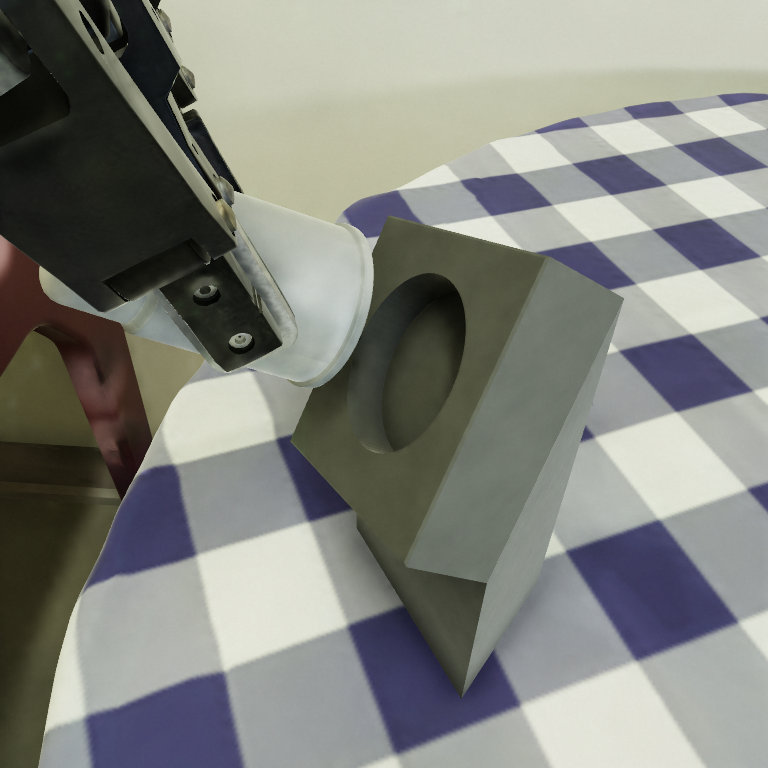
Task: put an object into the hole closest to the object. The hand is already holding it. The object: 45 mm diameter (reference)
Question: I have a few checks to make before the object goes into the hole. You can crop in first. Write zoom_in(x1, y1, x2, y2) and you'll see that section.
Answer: zoom_in(220, 50, 610, 440)
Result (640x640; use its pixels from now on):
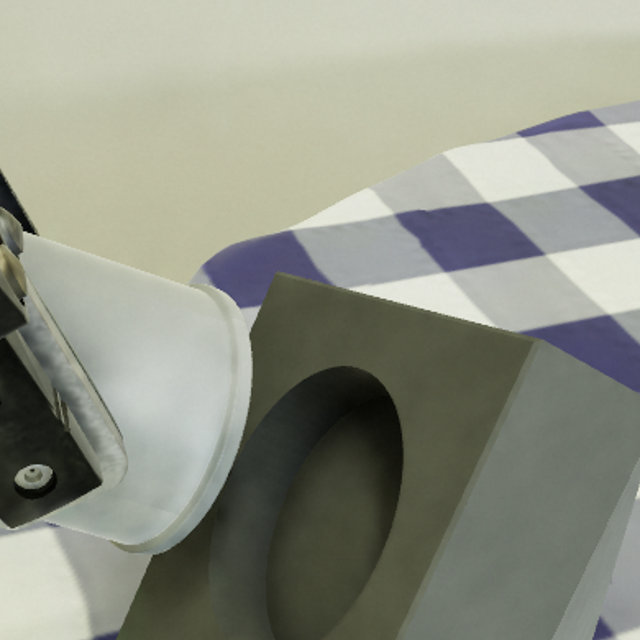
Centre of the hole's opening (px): (297, 511)
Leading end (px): (171, 421)
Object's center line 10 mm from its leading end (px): (118, 404)
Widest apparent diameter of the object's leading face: 277 px
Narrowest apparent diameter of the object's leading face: 133 px
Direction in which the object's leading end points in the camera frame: [0.80, 0.20, 0.57]
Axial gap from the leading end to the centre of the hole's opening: 1.6 cm
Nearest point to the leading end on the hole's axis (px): (213, 478)
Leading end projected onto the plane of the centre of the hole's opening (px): (250, 453)
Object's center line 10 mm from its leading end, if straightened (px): (119, 399)
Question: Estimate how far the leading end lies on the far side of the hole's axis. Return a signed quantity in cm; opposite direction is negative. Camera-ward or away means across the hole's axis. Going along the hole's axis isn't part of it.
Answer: 2.0
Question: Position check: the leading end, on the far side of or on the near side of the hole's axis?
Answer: Far side
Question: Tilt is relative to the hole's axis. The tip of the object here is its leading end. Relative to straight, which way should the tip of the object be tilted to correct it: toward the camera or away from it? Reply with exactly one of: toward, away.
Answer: toward
